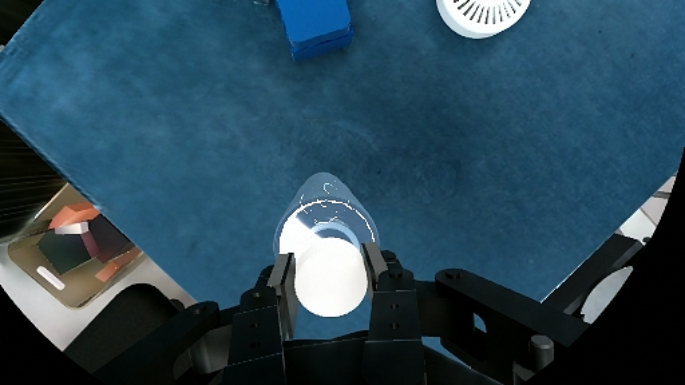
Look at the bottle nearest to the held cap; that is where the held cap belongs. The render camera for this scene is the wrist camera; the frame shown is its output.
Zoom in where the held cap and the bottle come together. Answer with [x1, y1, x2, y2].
[270, 210, 420, 360]
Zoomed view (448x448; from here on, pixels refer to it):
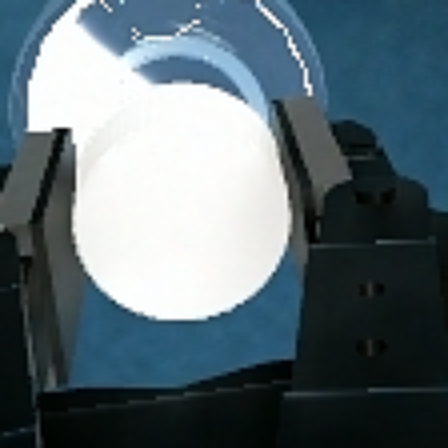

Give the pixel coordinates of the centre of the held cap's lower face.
(179, 180)

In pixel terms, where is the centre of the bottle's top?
(177, 130)

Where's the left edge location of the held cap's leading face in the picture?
(75, 187)

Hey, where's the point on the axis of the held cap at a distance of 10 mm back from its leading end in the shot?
(181, 210)

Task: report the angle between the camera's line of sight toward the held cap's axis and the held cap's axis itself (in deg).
25.3

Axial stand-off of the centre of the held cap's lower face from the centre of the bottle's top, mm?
16.3 mm

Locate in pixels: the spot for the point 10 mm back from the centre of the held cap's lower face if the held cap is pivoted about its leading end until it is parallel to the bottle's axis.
(181, 202)

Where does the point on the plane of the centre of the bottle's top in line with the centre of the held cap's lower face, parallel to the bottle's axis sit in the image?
(178, 149)

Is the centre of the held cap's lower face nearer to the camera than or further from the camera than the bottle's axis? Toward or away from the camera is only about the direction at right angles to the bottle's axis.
further

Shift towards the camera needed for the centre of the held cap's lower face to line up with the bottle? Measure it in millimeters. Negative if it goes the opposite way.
3.3
